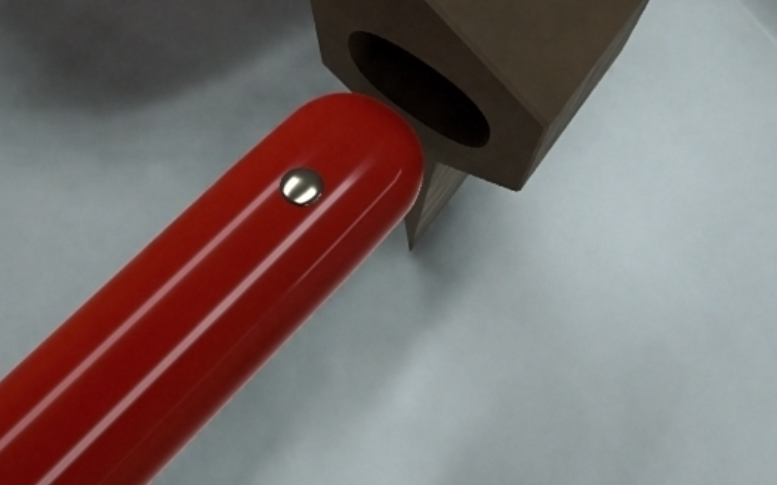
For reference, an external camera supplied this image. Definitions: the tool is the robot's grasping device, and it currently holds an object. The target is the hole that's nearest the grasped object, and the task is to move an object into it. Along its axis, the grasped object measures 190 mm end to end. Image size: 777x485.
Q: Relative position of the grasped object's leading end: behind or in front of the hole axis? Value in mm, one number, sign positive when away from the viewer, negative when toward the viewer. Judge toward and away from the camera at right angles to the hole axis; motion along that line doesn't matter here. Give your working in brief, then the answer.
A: Leading end at [394, 119], hole at [416, 90]
Gap along the axis ≈ 4.0 mm
Pushed straight in, it lands at [414, 96]
Its miss has a component of 5.5 px away from the viewer
Scale that way ≈ 3.31 px/mm
Offset = 5.5 / 3.31 = 1.7 mm
=> 1.7
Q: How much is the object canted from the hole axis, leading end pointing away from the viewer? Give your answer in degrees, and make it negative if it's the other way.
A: 9
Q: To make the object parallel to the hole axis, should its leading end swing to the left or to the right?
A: Left
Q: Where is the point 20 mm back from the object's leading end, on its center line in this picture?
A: [279, 231]
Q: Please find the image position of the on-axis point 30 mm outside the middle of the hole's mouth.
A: [251, 287]
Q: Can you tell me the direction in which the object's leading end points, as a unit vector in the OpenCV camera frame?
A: [0.62, -0.63, 0.46]
